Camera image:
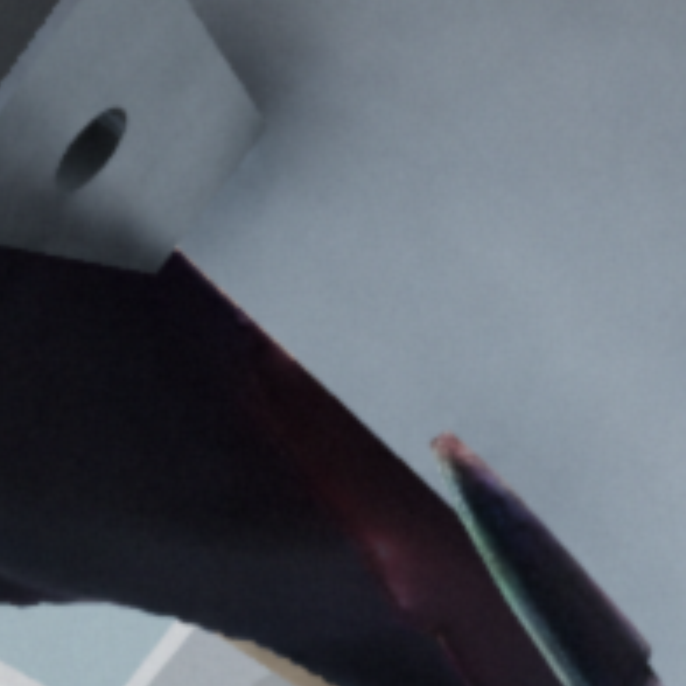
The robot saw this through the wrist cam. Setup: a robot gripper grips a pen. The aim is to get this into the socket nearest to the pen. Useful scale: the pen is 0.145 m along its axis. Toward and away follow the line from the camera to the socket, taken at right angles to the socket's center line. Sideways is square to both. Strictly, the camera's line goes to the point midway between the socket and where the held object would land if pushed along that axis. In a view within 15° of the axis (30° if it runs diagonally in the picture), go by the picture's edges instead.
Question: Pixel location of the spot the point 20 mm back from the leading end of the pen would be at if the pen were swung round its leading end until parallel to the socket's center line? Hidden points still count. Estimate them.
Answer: (591, 571)

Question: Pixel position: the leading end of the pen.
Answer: (437, 436)

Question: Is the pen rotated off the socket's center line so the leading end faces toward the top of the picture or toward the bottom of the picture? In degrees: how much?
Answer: 12.4 degrees up

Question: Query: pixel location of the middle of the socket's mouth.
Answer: (91, 151)

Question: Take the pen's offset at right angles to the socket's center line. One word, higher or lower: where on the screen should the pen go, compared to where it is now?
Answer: lower

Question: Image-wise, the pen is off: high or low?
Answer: High

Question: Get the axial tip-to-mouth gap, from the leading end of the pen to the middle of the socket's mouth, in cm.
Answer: 3.25

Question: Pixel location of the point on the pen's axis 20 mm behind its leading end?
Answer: (564, 604)

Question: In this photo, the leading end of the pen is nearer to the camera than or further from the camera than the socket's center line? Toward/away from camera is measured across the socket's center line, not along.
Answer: further
